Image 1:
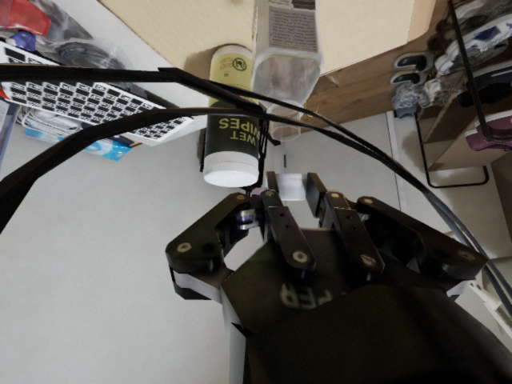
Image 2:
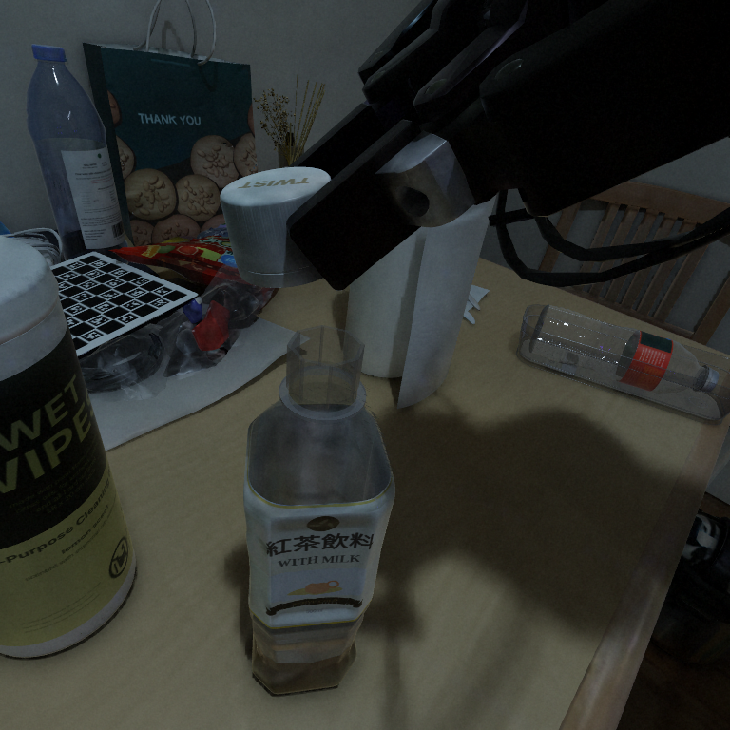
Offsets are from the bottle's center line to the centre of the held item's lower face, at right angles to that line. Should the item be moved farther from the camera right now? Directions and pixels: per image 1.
No
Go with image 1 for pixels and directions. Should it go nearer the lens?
Yes
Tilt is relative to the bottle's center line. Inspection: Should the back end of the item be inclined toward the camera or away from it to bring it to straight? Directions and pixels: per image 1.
The back end should be inclined 14° toward the camera.
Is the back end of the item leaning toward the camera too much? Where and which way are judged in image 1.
No
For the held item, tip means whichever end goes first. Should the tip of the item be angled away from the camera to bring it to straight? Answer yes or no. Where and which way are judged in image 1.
yes
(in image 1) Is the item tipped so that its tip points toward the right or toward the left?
Its tip points toward the right.
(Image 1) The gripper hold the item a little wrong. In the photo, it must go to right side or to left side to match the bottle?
Left side
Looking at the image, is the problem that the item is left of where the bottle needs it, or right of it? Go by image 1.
It's right of it.
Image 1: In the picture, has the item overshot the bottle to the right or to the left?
It has overshot to the right.
